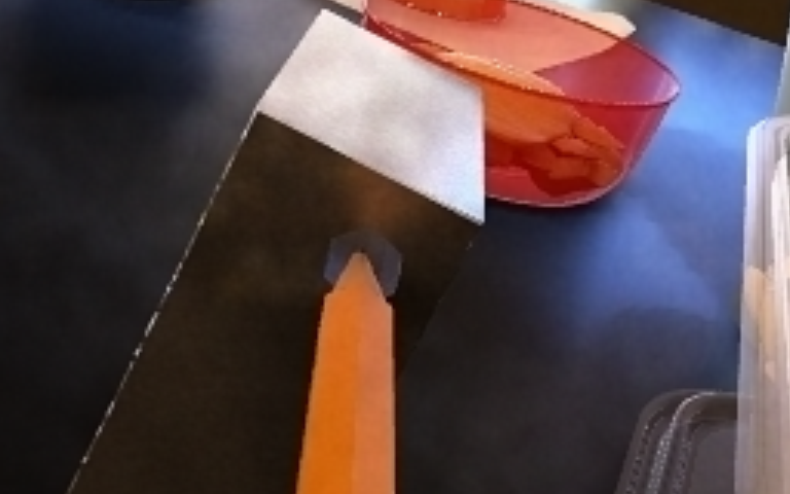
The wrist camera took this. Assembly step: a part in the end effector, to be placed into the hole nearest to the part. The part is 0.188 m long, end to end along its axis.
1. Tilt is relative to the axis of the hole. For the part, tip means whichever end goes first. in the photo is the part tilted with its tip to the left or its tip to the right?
left
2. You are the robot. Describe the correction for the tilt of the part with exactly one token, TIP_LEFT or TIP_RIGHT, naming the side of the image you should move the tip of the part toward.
TIP_RIGHT
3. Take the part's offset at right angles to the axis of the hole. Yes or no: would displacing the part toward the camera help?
No
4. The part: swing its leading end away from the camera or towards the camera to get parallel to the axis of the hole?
Towards
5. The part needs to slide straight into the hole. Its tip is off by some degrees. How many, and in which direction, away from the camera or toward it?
4 degrees, away from the camera.
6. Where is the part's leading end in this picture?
(360, 248)
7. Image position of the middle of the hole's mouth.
(363, 266)
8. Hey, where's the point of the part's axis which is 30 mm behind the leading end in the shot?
(349, 404)
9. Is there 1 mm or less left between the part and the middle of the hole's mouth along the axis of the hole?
Yes
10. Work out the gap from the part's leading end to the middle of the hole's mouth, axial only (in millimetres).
0.7 mm
